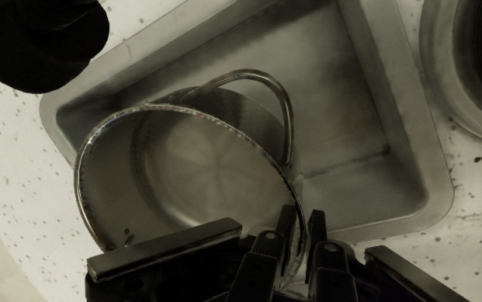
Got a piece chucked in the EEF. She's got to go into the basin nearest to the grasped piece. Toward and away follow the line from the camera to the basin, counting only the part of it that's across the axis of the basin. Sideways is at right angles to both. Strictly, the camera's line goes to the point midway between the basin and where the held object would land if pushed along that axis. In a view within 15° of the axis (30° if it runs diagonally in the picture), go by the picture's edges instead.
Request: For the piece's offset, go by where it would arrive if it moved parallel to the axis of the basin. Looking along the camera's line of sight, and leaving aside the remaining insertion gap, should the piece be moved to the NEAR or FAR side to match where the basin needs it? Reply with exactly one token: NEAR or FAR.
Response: NEAR
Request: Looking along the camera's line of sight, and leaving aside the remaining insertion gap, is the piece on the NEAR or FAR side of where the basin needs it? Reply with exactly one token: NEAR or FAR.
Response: FAR
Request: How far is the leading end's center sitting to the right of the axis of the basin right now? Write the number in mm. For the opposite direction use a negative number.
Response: +4
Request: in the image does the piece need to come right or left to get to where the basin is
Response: left
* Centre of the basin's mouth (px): (217, 156)
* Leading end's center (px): (217, 167)
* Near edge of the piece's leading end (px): (258, 109)
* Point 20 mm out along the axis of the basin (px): (207, 170)
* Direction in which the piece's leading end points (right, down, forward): [0.27, -0.44, 0.85]
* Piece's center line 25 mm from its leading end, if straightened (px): (205, 185)
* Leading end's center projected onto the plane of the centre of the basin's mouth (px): (219, 165)
